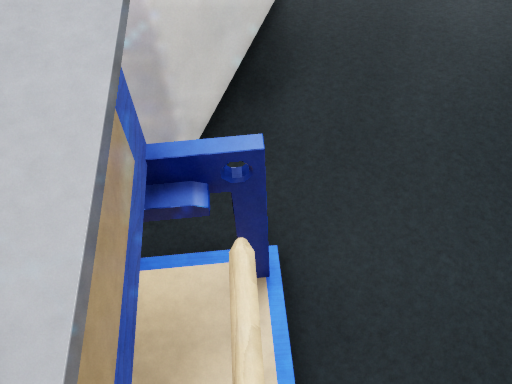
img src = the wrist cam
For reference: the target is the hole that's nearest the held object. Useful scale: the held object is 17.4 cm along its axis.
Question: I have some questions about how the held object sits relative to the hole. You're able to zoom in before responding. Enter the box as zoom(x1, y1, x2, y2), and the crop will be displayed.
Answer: zoom(80, 90, 340, 350)
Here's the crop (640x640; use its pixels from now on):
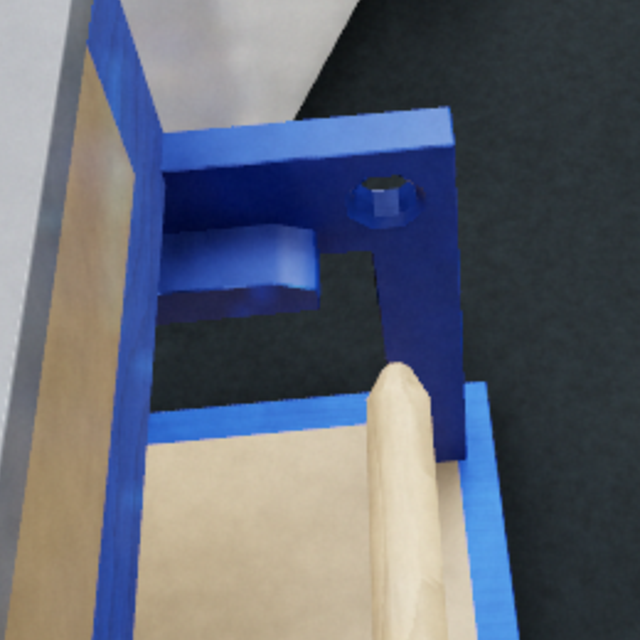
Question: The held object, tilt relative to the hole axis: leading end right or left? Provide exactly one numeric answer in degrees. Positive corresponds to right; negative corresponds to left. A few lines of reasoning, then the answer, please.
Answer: Leading end at [396, 369]
30 mm back along its center line: [407, 580]
If it were straight, that would be at [413, 595]
The difference has a component of 4.7 px left
At about 8.88 px/mm, that's 4.7 / 8.88 = 0.5 mm
Its back end leans asin(0.5 / 30) = 1° that way, so its leading end points right
Answer: +1
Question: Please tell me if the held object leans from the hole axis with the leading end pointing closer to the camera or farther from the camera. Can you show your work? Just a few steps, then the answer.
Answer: If it were straight, the held object would be seen about 59° from end-on
It's seen about 51° from end-on
Its back end leans 59 - 51 = 8° closer to the camera, so its leading end points farther from the camera
Answer: Farther
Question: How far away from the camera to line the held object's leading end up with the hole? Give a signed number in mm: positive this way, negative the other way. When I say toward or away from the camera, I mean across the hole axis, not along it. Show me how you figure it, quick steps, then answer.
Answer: Leading end at [396, 369], hole at [385, 202]
Gap along the axis ≈ 33.2 mm
Pushed straight in, it lands at [381, 175]
Its miss has a component of 26.9 px closer to the camera
Scale that way ≈ 4.34 px/mm
Offset = 26.9 / 4.34 = 6.2 mm
Answer: +6.2
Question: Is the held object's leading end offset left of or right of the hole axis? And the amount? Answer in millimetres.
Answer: Left, 0.3 mm
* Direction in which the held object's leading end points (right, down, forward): [-0.06, -0.71, 0.70]
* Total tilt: 8 degrees
